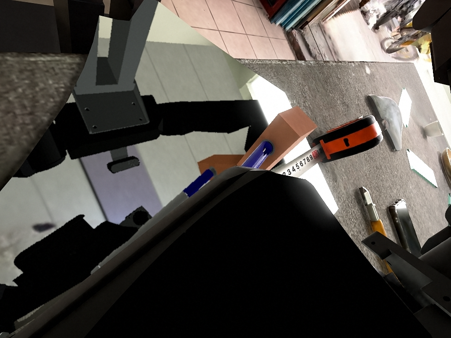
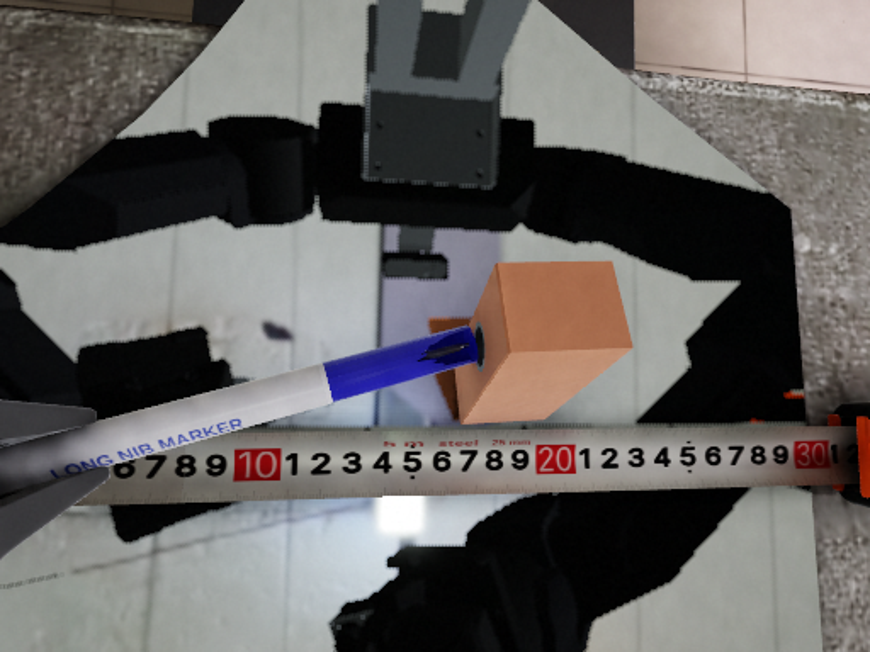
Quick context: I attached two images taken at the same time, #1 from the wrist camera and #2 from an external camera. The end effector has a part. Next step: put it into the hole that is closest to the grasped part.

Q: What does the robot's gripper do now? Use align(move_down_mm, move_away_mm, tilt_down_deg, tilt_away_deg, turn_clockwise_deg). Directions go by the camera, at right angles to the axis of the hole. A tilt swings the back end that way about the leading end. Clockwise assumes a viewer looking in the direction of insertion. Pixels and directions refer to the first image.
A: align(0.7, 1.5, -13, 5, 0)
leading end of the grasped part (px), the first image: (266, 147)
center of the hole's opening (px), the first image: (267, 147)
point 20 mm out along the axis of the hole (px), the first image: (251, 156)
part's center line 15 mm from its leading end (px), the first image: (258, 157)
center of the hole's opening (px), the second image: (479, 346)
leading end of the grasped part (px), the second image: (470, 343)
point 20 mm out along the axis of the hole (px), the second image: (404, 349)
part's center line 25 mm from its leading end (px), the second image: (379, 368)
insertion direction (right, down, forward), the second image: [0.99, -0.03, 0.14]
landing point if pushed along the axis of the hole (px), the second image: (480, 343)
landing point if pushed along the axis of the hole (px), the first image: (268, 146)
